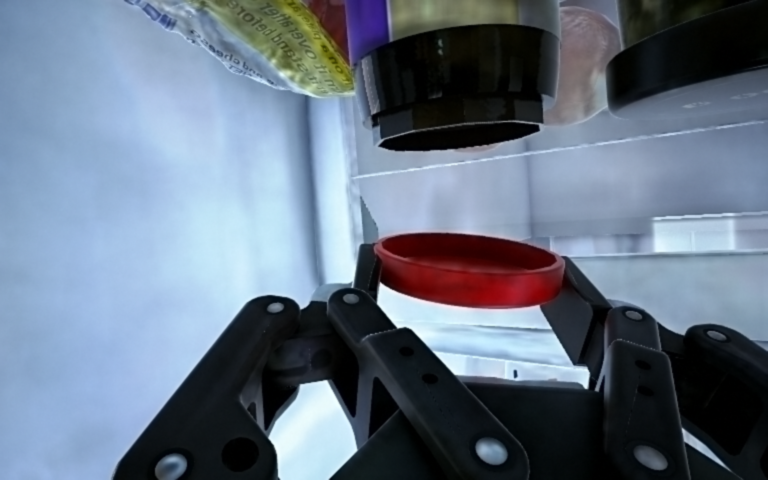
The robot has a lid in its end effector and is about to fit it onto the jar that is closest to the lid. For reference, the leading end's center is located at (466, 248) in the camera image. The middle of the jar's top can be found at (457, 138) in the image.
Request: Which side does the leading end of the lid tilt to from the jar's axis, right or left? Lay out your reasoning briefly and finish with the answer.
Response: Leading end at (466, 248)
10 mm back along its center line: (463, 276)
If it were straight, that would be at (468, 277)
The difference has a component of 4.5 px left
At about 2.91 px/mm, that's 4.5 / 2.91 = 1.5 mm
Its tail end leans asin(1.5 / 10) = 9° that way, so its leading end points right
Answer: Right

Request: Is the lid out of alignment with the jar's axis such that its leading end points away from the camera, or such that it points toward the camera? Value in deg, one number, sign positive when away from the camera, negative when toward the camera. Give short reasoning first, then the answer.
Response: If it were straight, the lid would be seen about 95° from end-on
It's seen about 101° from end-on
Its tail end leans 101 - 95 = 6° away from the camera, so its leading end points toward the camera
Answer: -6

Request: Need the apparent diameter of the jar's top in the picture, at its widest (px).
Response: 171

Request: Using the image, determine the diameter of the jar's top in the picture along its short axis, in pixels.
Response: 25

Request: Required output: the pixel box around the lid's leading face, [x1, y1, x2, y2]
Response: [373, 231, 564, 273]

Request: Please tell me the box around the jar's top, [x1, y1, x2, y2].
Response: [375, 120, 544, 151]

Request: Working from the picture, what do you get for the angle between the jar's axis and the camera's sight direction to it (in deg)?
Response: 82

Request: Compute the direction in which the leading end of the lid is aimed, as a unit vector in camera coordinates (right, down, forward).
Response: [0.05, -0.98, -0.19]

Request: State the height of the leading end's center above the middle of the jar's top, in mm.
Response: 37.8

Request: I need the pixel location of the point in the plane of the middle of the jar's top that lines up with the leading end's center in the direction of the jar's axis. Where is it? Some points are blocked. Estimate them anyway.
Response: (458, 138)

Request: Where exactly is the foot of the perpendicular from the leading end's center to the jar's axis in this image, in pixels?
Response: (465, 248)
